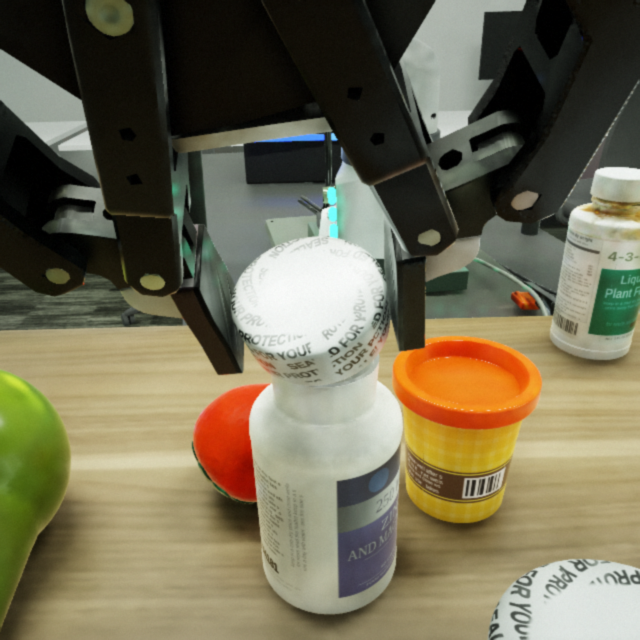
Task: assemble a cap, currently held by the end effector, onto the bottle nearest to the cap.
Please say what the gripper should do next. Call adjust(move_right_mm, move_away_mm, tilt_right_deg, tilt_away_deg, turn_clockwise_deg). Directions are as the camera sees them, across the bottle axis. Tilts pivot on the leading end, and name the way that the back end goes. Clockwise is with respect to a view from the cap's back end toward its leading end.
adjust(0.8, 1.8, 9, 25, 0)
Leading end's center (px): (320, 328)
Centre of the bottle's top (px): (323, 356)
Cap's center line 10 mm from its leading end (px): (313, 306)
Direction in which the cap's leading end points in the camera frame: [0.18, 0.60, 0.78]
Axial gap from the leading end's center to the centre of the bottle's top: 10.0 mm
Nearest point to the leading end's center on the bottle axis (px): (323, 325)
